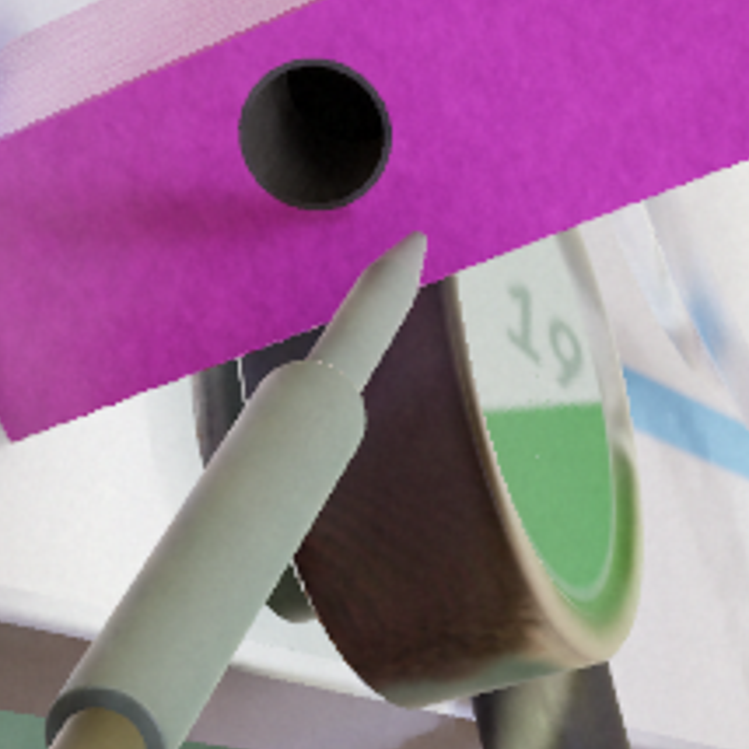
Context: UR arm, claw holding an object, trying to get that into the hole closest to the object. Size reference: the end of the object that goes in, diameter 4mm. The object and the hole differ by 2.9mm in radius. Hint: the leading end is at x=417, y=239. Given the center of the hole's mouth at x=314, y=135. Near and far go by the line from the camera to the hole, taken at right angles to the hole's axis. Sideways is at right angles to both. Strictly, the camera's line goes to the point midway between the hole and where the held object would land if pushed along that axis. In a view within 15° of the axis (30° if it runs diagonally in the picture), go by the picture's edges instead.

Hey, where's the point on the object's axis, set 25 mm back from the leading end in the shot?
x=318, y=399

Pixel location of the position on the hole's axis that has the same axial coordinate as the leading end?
x=294, y=167

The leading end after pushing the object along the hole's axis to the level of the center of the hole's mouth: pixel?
x=436, y=206

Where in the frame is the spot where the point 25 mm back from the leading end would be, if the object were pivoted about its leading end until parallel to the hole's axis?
x=336, y=386

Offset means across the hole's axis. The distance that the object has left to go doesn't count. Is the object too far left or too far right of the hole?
right

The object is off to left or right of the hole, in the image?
Right

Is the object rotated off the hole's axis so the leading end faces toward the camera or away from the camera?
toward

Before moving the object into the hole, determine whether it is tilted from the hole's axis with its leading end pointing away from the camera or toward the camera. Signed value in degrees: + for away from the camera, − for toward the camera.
-3

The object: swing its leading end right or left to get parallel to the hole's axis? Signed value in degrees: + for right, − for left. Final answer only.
-1
